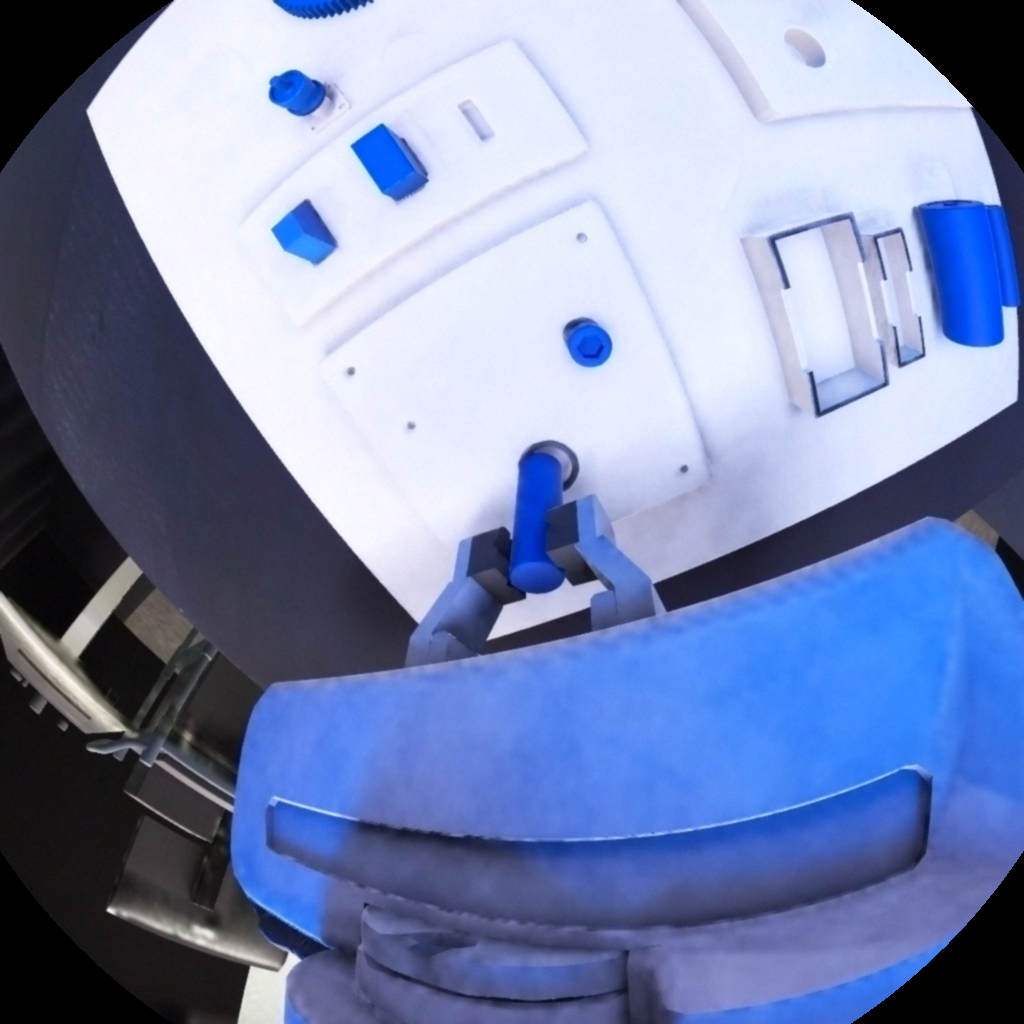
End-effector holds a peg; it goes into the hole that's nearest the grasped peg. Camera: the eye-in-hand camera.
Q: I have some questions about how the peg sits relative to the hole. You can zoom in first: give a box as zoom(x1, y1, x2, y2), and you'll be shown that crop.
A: zoom(420, 420, 600, 600)
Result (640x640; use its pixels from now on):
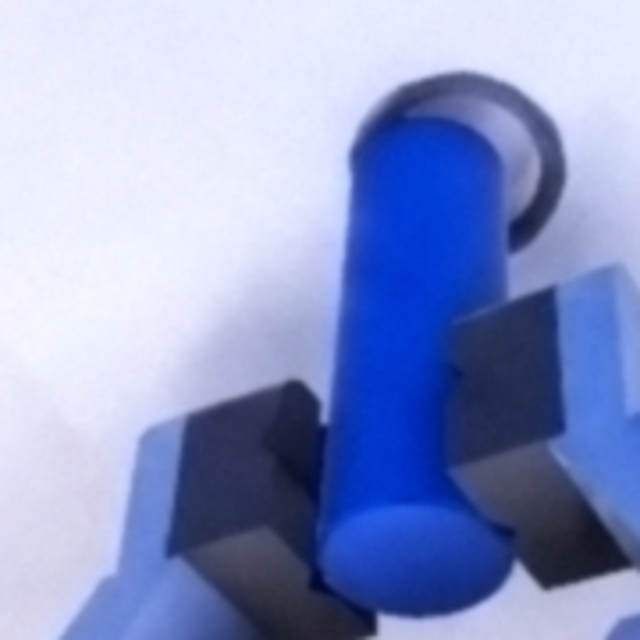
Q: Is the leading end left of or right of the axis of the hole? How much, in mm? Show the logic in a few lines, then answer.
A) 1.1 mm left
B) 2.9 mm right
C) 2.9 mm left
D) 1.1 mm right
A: Leading end at [428, 176], hole at [457, 171]
Gap along the axis ≈ 1.9 mm
Pushed straight in, it lands at [428, 168]
Its miss has a component of 28.4 px left
Scale that way ≈ 9.72 px/mm
Offset = 28.4 / 9.72 = 2.9 mm
Answer: C
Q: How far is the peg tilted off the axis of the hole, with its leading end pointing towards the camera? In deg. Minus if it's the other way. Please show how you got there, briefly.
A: If it were straight, the peg would be seen about 27° from end-on
It's seen about 38° from end-on
Its rear end leans 38 - 27 = 11° farther from the camera, so its leading end points closer to the camera
Answer: 11
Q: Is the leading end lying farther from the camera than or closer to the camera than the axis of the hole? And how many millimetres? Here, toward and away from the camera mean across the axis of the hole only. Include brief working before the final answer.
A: Leading end at [428, 176], hole at [457, 171]
Gap along the axis ≈ 1.9 mm
Pushed straight in, it lands at [428, 168]
Its miss has a component of 3.3 px closer to the camera
Scale that way ≈ 8.7 px/mm
Offset = 3.3 / 8.7 = 0.4 mm
Answer: 0.4 mm closer
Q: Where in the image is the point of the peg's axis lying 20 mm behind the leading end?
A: [424, 310]
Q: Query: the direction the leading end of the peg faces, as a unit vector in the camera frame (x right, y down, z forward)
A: [0.07, -0.69, 0.72]
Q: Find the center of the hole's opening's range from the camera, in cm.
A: 15.5 cm
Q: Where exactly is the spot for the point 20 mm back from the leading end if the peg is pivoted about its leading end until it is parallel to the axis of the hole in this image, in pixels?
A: [427, 276]
